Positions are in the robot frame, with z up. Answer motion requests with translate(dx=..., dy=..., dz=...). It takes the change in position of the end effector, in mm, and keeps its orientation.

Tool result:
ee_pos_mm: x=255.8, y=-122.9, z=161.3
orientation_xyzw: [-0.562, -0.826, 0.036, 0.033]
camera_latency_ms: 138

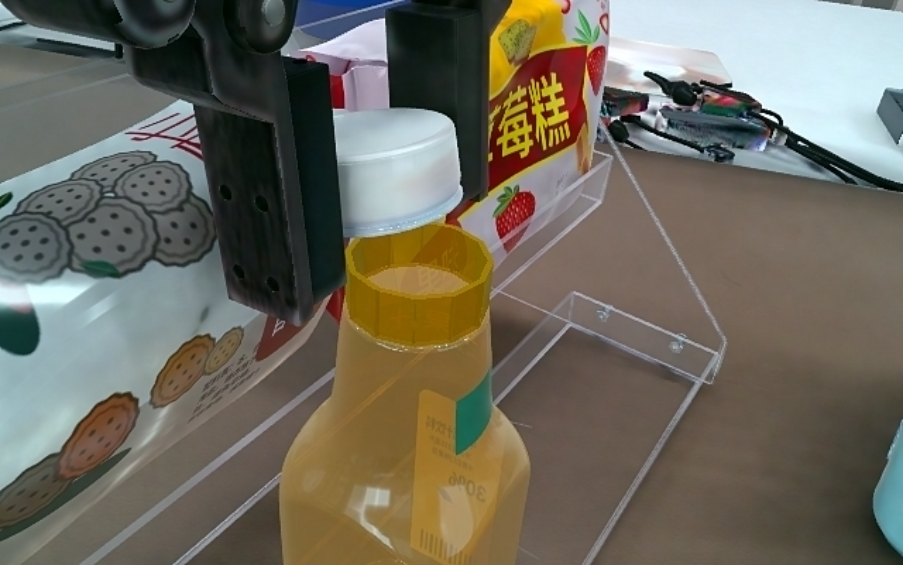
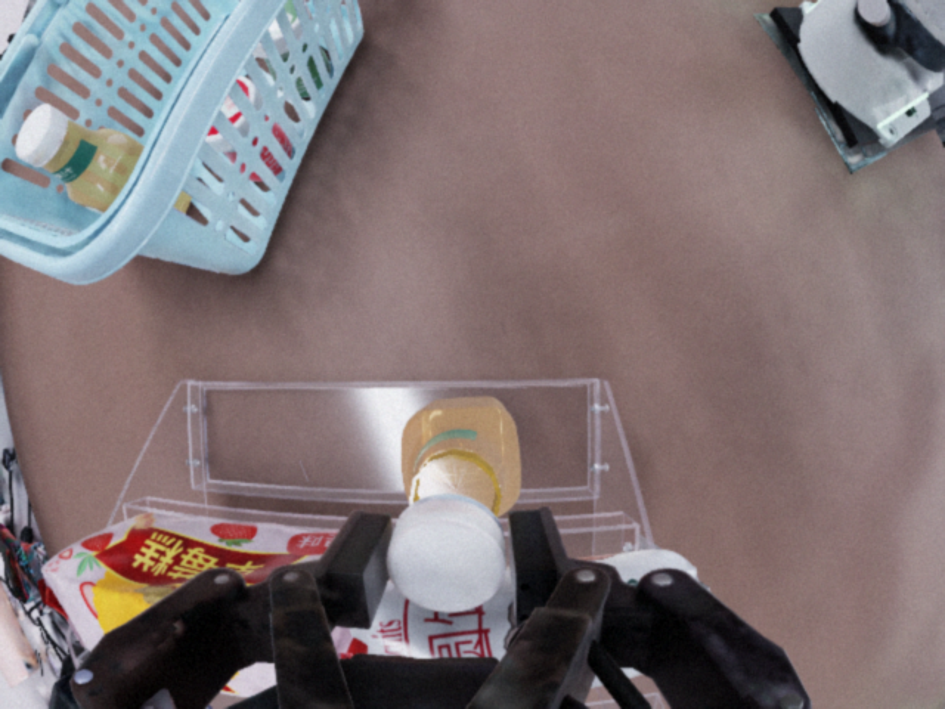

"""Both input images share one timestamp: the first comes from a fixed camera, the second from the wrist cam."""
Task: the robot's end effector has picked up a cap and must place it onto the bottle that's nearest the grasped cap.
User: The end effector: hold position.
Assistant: translate(dx=0.0, dy=0.0, dz=0.0)
